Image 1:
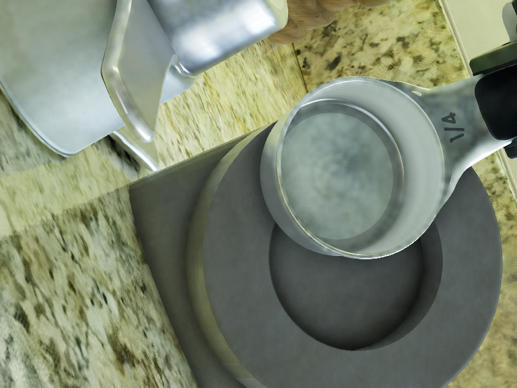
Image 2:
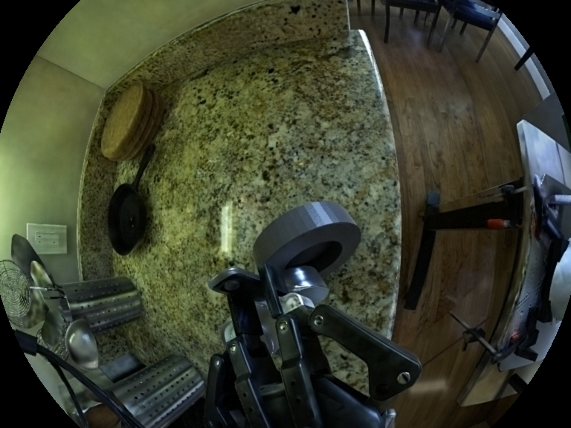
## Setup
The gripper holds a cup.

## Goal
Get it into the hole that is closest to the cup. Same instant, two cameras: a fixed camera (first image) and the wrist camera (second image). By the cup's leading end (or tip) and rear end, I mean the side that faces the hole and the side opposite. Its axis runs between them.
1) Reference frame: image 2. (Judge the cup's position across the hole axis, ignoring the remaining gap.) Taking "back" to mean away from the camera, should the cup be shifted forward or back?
forward
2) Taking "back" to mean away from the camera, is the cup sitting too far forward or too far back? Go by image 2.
too far back
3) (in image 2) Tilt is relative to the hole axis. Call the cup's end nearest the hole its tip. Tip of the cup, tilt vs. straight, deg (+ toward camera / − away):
-3°
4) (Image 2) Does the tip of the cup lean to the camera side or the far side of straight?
It leans to the far side, by 3°.
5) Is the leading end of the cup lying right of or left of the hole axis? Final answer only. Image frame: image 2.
left
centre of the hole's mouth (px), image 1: (357, 258)
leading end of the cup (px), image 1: (333, 176)
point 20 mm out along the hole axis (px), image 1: (377, 254)
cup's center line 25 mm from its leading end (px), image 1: (362, 167)
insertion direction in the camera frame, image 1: [-0.28, 0.09, 0.96]
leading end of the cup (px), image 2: (290, 280)
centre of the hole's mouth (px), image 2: (314, 262)
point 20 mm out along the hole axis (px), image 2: (323, 279)
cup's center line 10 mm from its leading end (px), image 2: (294, 289)
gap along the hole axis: 5 mm
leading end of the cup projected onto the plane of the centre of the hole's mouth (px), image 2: (289, 276)
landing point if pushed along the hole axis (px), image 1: (329, 177)
